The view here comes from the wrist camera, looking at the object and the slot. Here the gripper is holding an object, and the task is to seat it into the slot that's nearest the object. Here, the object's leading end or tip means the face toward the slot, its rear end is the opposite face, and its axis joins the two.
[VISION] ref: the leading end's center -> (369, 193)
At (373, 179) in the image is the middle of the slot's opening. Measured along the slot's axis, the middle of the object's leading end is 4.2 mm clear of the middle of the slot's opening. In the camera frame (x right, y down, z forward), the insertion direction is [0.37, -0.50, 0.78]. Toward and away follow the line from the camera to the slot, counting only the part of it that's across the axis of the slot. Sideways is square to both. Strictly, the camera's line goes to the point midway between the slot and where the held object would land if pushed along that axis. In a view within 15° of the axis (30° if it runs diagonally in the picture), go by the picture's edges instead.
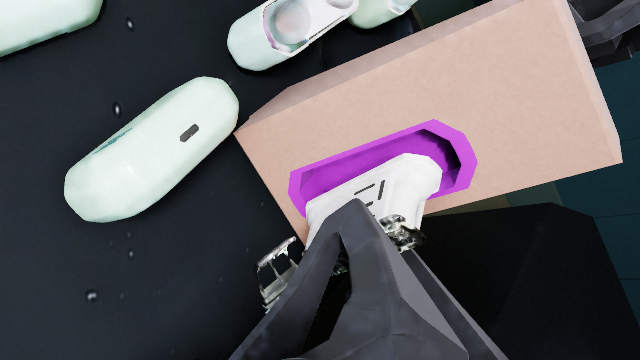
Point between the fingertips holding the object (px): (361, 224)
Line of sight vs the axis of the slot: 36°
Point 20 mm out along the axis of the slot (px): (354, 211)
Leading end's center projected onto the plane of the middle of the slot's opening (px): (372, 187)

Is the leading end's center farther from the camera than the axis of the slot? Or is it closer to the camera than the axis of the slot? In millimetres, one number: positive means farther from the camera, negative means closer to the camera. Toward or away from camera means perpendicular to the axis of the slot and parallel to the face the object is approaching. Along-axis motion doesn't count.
3

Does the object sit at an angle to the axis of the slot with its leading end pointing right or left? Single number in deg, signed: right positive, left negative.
-13

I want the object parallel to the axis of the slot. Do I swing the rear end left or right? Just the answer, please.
Left

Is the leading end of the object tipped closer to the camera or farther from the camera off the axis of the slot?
Closer

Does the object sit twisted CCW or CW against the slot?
It sits twisted 10° CCW.
